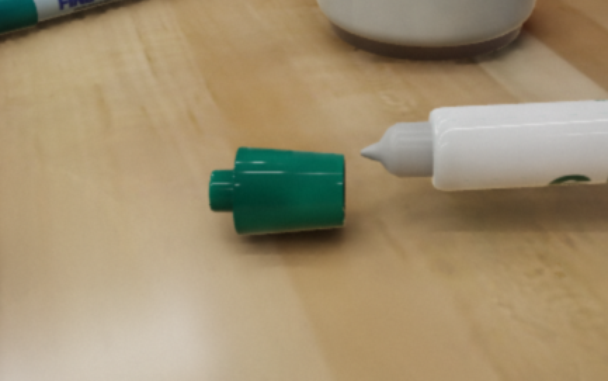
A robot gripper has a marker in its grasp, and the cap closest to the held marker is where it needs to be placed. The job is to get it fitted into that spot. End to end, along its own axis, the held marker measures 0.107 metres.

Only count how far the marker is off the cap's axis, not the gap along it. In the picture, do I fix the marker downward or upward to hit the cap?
Fix it downward in the picture.
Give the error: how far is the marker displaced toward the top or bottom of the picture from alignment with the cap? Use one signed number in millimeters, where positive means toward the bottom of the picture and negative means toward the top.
-7.8 mm
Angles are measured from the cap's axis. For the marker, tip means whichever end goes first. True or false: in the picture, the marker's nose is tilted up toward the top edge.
False
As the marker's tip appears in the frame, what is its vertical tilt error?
Tip tilted down
